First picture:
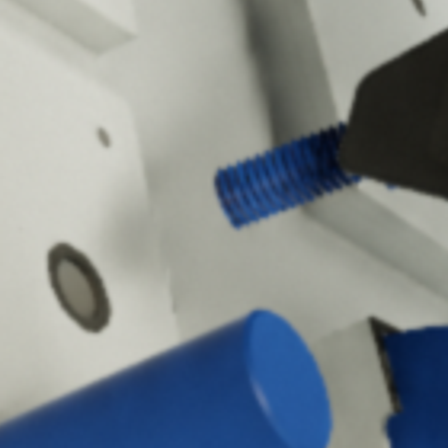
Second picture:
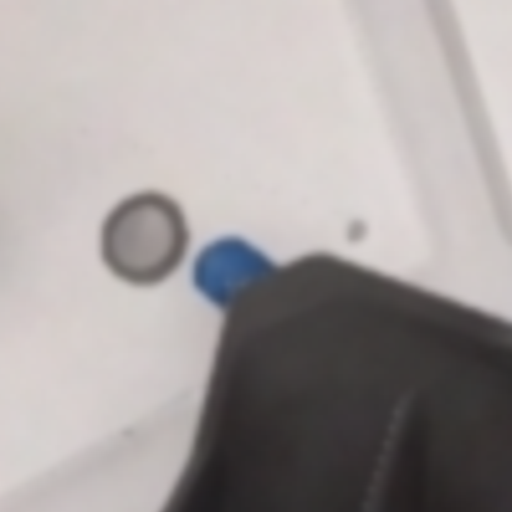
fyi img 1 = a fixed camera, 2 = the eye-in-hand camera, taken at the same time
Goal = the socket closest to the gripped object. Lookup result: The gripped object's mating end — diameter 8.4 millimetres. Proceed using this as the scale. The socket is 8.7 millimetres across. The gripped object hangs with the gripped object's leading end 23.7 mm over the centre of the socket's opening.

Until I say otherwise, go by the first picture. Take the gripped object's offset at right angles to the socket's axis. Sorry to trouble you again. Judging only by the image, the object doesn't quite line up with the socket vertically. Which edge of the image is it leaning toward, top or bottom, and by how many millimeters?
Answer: Top, 2.5 mm
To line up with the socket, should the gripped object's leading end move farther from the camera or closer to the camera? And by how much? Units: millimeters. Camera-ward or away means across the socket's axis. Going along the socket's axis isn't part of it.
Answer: Closer, 0.5 mm
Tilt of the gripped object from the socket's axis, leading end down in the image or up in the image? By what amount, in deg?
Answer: Up, 3°
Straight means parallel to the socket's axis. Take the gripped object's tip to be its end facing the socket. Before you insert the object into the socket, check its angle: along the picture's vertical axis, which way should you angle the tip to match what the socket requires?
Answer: Down
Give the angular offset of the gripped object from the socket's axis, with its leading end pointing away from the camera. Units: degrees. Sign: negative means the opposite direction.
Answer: -8
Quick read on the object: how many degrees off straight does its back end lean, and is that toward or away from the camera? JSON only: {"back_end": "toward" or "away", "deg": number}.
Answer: {"back_end": "away", "deg": 8}
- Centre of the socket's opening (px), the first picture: [79, 287]
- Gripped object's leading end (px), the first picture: [227, 199]
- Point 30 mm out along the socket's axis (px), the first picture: [276, 198]
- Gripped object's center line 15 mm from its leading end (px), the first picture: [334, 157]
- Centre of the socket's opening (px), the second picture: [144, 238]
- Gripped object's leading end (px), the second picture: [223, 266]
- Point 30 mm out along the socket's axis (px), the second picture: [228, 294]
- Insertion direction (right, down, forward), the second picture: [-0.45, -0.31, 0.84]
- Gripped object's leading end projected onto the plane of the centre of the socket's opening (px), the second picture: [158, 225]
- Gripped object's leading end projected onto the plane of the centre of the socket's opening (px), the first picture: [72, 270]
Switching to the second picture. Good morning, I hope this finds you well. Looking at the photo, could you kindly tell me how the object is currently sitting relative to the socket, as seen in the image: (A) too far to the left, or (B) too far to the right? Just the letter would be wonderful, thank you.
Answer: B
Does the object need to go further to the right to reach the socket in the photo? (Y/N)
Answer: N
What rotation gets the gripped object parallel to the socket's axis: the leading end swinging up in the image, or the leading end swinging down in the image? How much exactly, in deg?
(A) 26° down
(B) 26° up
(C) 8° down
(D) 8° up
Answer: C
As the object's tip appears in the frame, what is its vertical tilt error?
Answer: Tip tilted up
